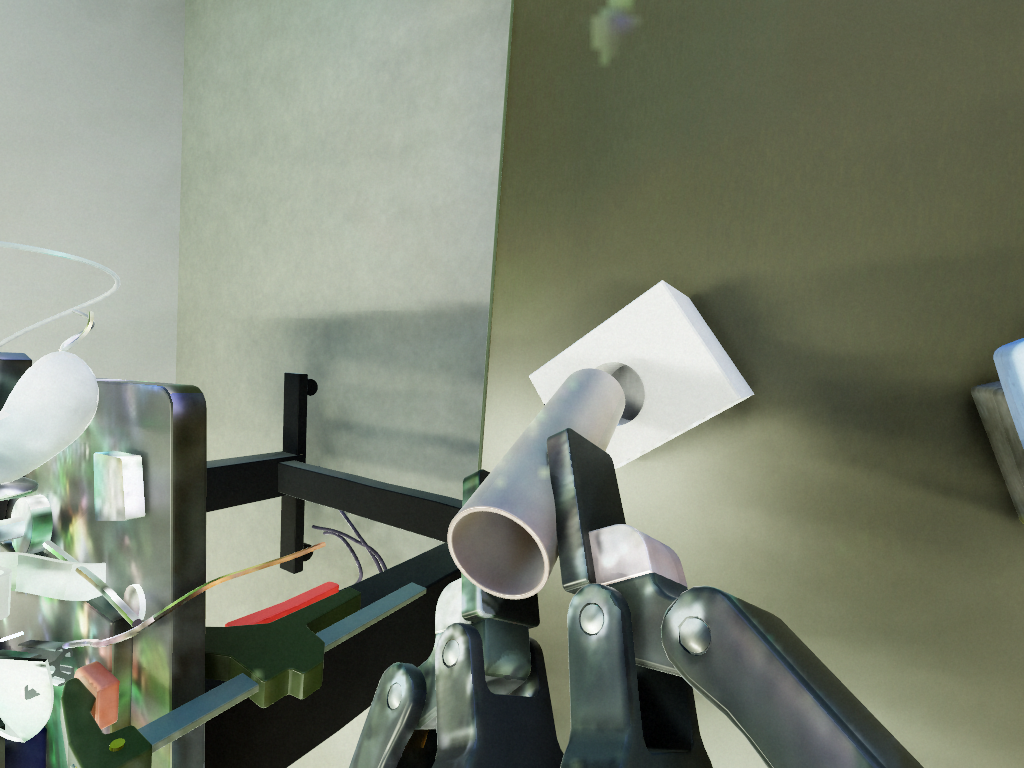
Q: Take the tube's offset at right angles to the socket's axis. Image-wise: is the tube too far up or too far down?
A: Too far down
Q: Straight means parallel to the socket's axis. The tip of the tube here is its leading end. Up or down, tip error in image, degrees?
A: Up 21°
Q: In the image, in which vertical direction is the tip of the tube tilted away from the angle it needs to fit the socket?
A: Up
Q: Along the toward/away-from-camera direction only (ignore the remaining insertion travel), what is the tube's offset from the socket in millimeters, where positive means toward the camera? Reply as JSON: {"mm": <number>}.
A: {"mm": -2}
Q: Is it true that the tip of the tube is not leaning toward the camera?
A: Yes
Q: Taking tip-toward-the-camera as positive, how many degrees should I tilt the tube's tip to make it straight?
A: 5 degrees
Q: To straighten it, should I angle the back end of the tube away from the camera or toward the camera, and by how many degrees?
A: Away from the camera, 5 degrees
